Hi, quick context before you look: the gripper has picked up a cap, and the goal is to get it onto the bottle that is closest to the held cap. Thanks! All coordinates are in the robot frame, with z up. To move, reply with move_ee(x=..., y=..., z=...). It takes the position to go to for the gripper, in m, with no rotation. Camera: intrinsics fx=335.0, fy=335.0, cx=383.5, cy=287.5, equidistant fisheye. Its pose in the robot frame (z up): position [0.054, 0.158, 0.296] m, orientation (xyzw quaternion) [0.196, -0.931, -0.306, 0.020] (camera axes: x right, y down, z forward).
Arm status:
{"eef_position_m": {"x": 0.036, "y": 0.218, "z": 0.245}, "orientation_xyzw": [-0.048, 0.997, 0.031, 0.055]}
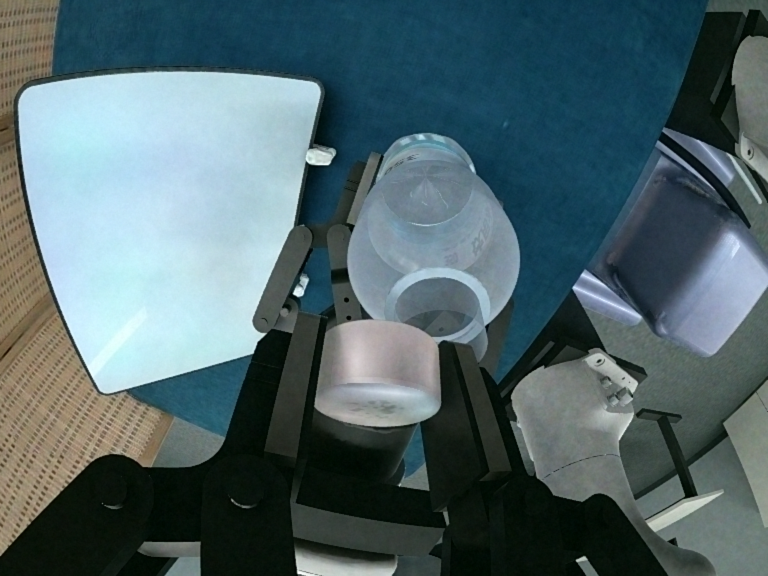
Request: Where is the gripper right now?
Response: {"x": 0.036, "y": 0.218, "z": 0.245}
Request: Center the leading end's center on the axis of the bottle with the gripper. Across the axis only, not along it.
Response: move_ee(x=0.021, y=0.213, z=0.245)
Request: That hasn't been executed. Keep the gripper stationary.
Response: move_ee(x=0.036, y=0.218, z=0.245)
